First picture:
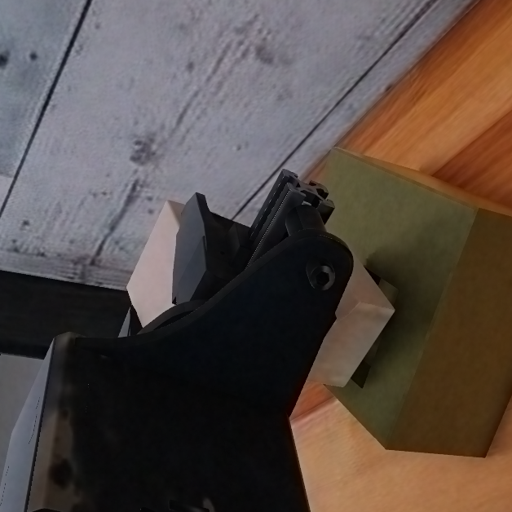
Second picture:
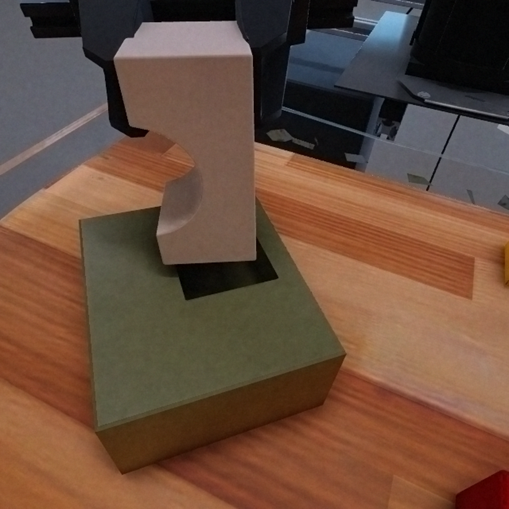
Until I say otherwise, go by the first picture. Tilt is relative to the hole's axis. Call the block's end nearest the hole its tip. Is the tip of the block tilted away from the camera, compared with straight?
Yes
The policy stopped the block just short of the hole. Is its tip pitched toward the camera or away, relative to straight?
Its tip is pitched away from the camera.
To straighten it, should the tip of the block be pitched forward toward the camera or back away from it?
The tip should be pitched forward toward the camera.
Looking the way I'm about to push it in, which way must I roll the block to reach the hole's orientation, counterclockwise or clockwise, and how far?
Counterclockwise, 16°.
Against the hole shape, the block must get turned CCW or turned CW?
CCW
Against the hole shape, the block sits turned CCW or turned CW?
CW
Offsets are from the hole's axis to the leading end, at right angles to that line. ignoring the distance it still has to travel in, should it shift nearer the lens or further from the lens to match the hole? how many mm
further from the lens, 6.0 mm
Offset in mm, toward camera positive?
6.0 mm
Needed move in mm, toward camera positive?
-6.0 mm
